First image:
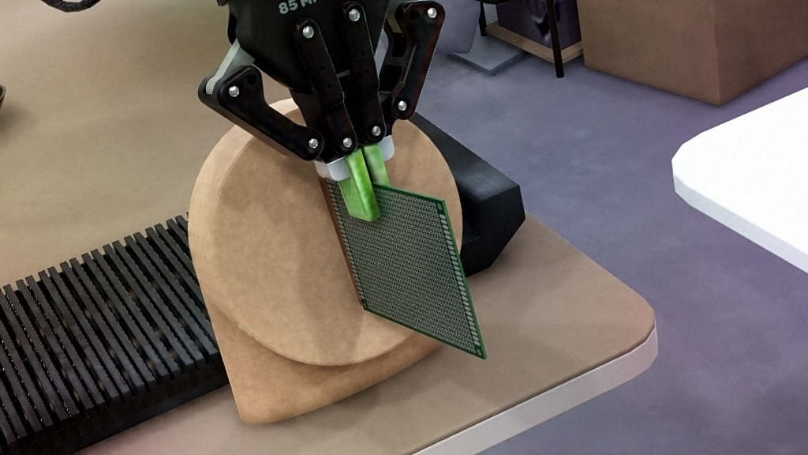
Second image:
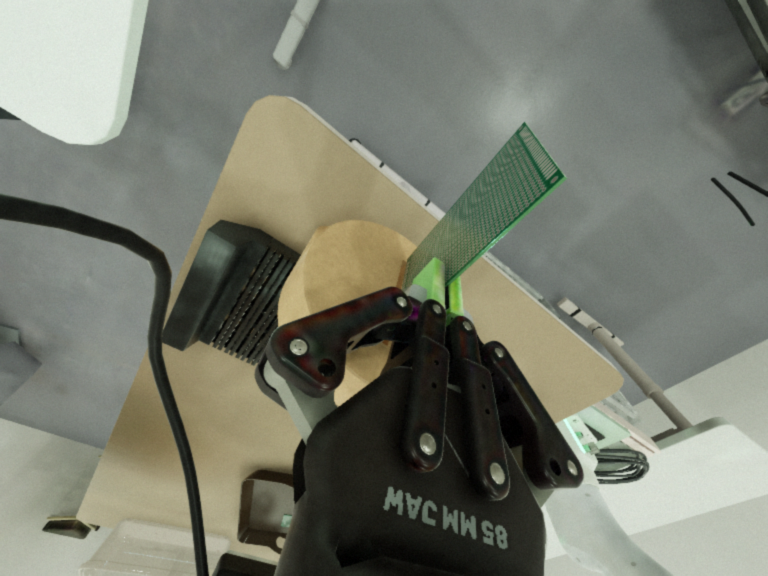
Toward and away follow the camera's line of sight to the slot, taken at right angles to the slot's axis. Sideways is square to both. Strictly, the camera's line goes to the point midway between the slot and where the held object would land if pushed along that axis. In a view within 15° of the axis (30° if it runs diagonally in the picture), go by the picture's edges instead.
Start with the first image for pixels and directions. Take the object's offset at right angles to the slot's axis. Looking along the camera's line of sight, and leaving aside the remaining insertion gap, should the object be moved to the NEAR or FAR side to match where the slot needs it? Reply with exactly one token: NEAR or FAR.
NEAR
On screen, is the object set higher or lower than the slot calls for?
lower
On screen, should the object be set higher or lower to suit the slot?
higher
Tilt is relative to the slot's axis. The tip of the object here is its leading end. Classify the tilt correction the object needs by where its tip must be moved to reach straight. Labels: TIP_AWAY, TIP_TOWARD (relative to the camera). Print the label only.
TIP_AWAY
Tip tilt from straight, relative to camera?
7.4° toward the camera.
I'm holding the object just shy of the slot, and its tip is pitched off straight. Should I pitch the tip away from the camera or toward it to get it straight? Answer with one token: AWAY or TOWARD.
AWAY
